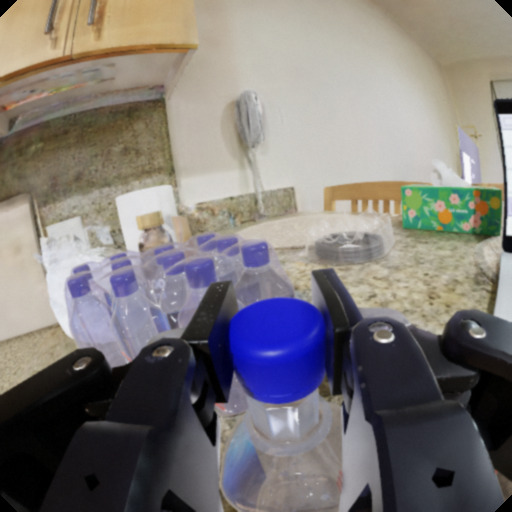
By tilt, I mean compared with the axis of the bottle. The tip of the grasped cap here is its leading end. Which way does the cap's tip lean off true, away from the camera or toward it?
Away

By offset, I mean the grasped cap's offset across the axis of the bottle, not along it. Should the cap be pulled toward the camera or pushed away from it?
pulled
